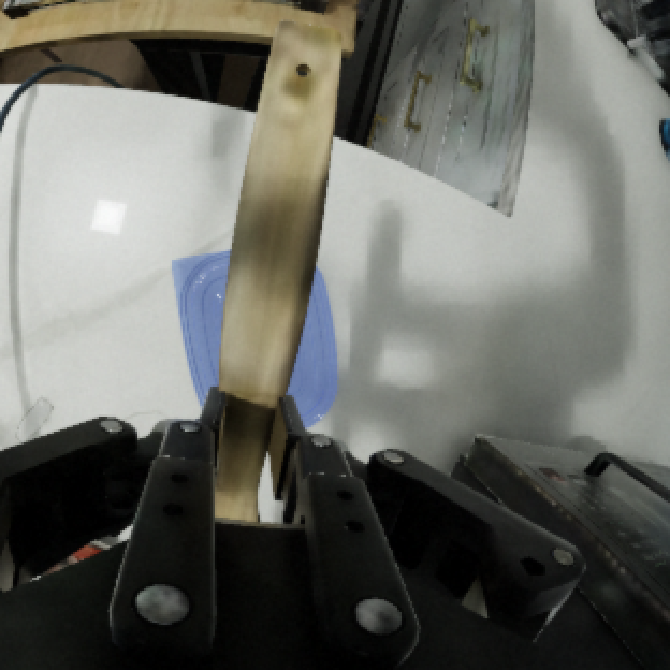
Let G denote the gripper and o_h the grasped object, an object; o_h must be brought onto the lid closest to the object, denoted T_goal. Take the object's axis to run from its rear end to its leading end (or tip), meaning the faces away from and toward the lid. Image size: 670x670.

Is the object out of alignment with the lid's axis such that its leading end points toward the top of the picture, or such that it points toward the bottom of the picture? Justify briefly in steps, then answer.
Leading end at (238, 399)
10 mm back along its center line: (237, 412)
If it were straight, that would be at (237, 409)
The difference has a component of 2.3 px toward the bottom of the picture
At about 2.76 px/mm, that's 2.3 / 2.76 = 0.8 mm
Its rear end leans asin(0.8 / 10) = 5° that way, so its leading end points toward the top of the picture
Answer: up
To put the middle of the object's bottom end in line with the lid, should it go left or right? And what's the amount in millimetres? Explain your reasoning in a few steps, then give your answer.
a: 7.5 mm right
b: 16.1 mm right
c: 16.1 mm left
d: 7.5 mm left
Leading end at (238, 399), lid at (260, 346)
Gap along the axis ≈ 170.9 mm
Pushed straight on, it lands at (240, 325)
Its miss has a component of 20.1 px left
Scale that way ≈ 1.25 px/mm
Offset = 20.1 / 1.25 = 16.1 mm
Answer: b
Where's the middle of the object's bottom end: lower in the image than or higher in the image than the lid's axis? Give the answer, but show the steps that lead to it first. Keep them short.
Leading end at (238, 399), lid at (260, 346)
Gap along the axis ≈ 170.9 mm
Pushed straight on, it lands at (240, 325)
Its miss has a component of 21.7 px toward the top of the picture
Scale that way ≈ 1.23 px/mm
Offset = 21.7 / 1.23 = 17.6 mm
Answer: higher
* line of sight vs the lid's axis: 12°
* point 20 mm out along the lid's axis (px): (262, 352)
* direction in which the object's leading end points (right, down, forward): [-0.02, -0.35, 0.94]
